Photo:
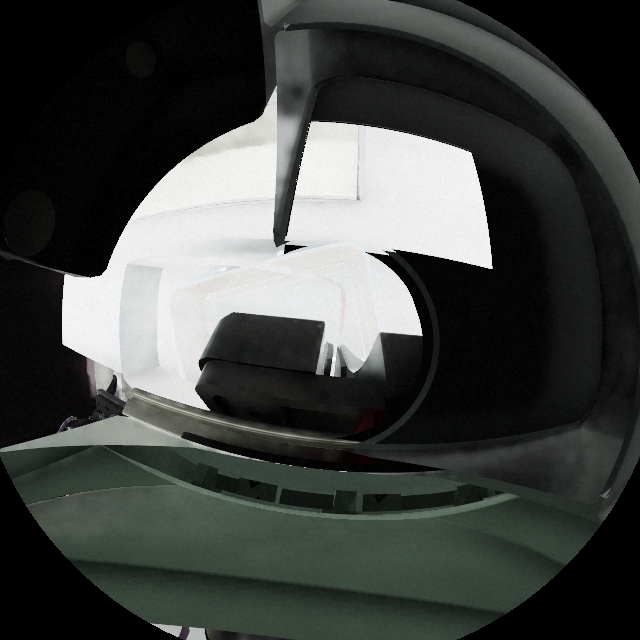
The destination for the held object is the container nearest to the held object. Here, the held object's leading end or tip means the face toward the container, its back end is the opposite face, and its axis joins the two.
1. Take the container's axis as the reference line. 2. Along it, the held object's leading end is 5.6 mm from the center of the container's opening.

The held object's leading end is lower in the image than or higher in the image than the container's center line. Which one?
Higher

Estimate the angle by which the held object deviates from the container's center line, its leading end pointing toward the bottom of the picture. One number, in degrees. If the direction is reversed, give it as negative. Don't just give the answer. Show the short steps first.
Leading end at x=231, y=333
50 mm back along its center line: x=197, y=344
If it were straight, that would be at x=196, y=341
The difference has a component of 3.3 px toward the bottom of the picture
At about 1.53 px/mm, that's 3.3 / 1.53 = 2.2 mm
Its back end leans asin(2.2 / 50) = 3° that way, so its leading end points toward the top of the picture
Answer: -3

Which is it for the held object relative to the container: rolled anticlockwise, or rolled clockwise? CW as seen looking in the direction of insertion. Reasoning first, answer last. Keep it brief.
Across its leading end, its midline runs from x=229, y=394 to x=238, y=265
Matched to the container, that would run from x=247, y=396 to x=219, y=268
So it's rolled about 19° clockwise
Answer: Clockwise

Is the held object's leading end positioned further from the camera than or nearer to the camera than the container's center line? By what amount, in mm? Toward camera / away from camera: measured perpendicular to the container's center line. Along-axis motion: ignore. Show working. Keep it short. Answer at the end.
Leading end at x=231, y=333, container at x=262, y=334
Gap along the axis ≈ 5.6 mm
Pushed straight in, it lands at x=234, y=332
Its miss has a component of 26.7 px further from the camera
Scale that way ≈ 1.06 px/mm
Offset = 26.7 / 1.06 = 25.2 mm
Answer: 25.2 mm further

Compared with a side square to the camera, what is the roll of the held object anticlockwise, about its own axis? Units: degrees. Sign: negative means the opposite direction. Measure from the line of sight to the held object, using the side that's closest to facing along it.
-24
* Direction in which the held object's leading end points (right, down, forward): [0.13, -0.09, 0.99]
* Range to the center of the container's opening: 20.0 cm
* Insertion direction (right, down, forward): [0.13, -0.05, 0.99]
